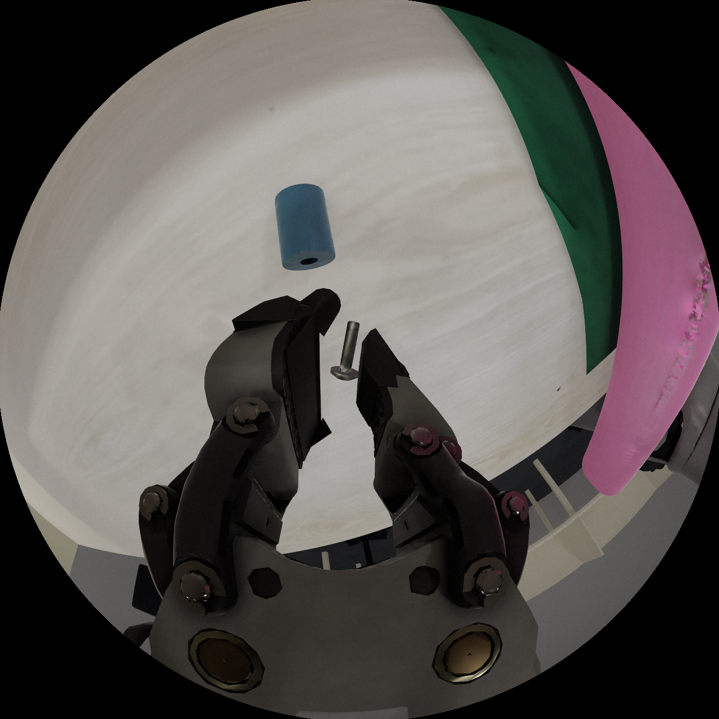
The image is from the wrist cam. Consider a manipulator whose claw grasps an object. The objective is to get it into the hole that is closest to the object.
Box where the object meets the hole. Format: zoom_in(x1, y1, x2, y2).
zoom_in(250, 220, 450, 420)
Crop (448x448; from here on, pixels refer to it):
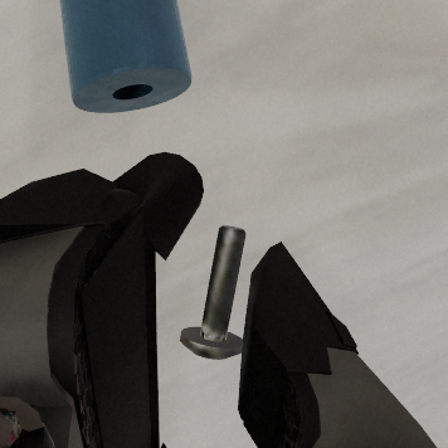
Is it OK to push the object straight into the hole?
No. Tilt the object's tail end 20.7° right and 11.6° closer to the camera, pivoting on its leading end. Shift the object 12.2 mm left and 10.0 mm closer to the camera. Then slide it straight in.
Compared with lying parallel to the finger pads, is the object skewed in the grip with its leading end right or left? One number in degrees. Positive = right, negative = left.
7.3
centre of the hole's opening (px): (132, 92)
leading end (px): (233, 227)
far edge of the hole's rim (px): (135, 98)
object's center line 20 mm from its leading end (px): (212, 337)
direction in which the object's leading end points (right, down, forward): [0.19, -0.95, -0.24]
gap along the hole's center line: 23.8 mm
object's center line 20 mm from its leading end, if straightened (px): (255, 341)
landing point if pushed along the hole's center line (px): (207, 97)
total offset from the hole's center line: 15.8 mm
